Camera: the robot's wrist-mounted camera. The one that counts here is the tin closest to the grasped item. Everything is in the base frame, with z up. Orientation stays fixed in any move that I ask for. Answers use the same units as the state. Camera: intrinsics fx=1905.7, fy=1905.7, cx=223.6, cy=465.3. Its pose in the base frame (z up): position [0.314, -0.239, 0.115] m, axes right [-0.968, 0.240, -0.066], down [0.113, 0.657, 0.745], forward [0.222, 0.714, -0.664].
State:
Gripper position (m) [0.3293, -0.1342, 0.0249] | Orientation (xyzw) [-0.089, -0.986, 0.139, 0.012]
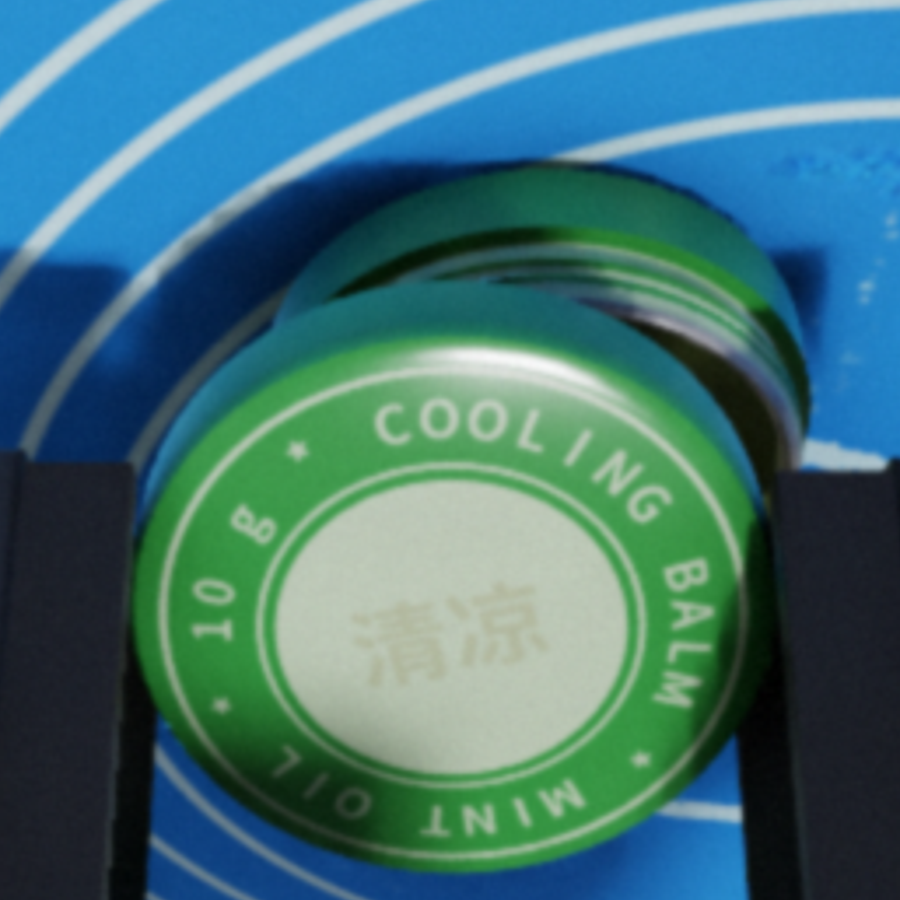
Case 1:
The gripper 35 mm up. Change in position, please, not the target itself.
[0.0000, 0.0000, 0.0350]

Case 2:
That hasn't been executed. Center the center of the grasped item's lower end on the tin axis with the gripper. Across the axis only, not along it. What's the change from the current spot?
[-0.0065, 0.0047, 0.0000]
